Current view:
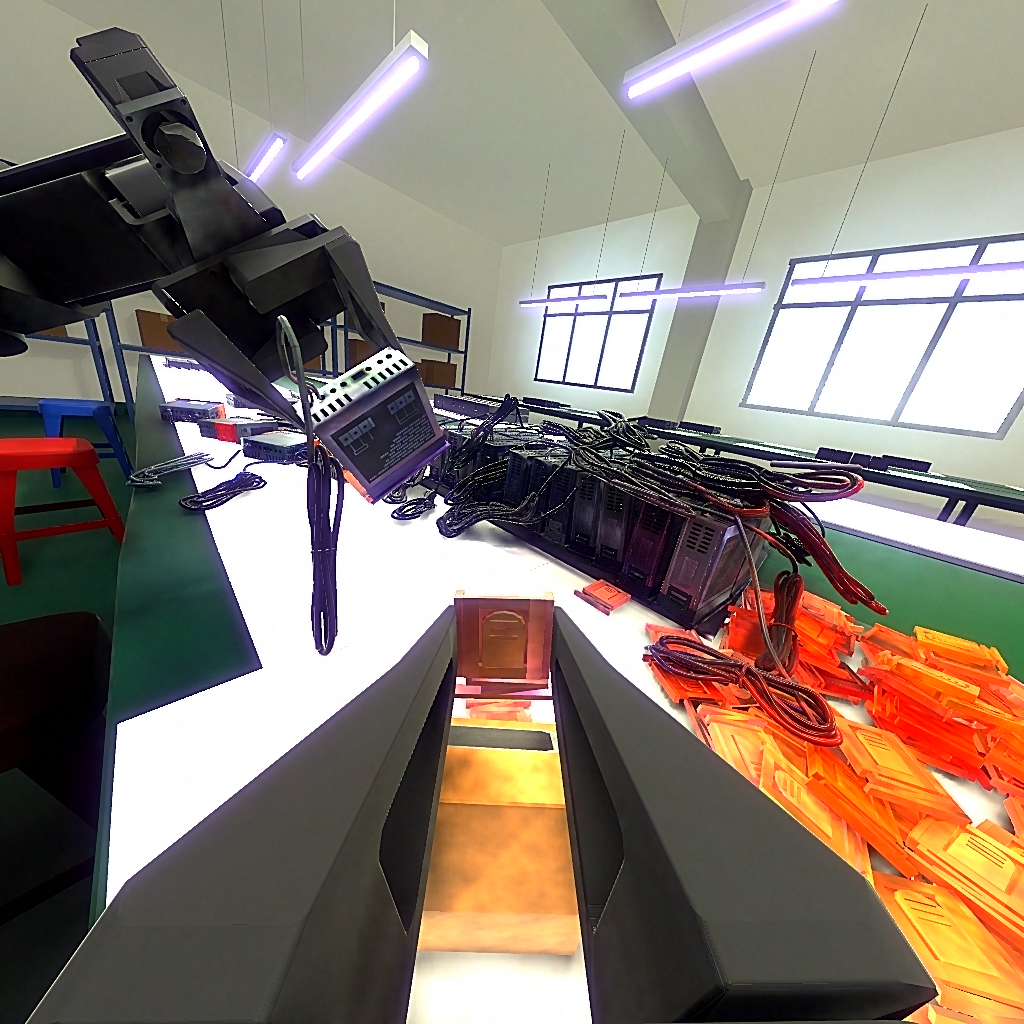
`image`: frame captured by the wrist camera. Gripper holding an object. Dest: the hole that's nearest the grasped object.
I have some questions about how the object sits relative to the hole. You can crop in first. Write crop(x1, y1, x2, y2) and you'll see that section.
crop(400, 540, 640, 780)
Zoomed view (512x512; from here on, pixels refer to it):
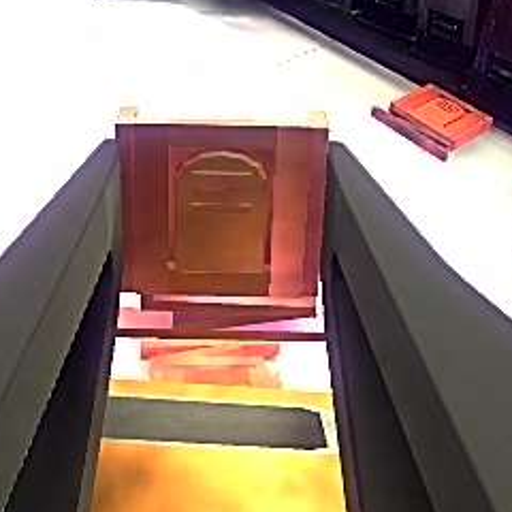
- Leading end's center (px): (217,329)
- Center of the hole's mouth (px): (204,422)
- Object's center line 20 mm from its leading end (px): (220,216)
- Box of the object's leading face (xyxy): [106, 316, 327, 342]
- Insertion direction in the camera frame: [-0.11, 0.99, 0.05]
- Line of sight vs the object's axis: 45 degrees
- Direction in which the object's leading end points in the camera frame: [-0.03, 0.96, 0.29]
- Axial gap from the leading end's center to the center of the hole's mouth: 14.6 mm
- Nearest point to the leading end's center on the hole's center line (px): (215,328)
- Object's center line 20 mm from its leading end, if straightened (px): (232,199)
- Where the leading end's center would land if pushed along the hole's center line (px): (207,422)

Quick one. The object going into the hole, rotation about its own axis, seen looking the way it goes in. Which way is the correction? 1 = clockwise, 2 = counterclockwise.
2

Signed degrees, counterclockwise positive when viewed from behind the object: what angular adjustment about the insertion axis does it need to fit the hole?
+2

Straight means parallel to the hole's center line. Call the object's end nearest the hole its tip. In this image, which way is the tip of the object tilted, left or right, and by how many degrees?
Right, 4 degrees

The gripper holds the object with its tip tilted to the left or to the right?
The tip is tilted to the right.

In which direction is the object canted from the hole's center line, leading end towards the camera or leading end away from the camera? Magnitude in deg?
14 degrees away

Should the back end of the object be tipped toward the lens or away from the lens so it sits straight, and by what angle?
Away from the lens, 14°
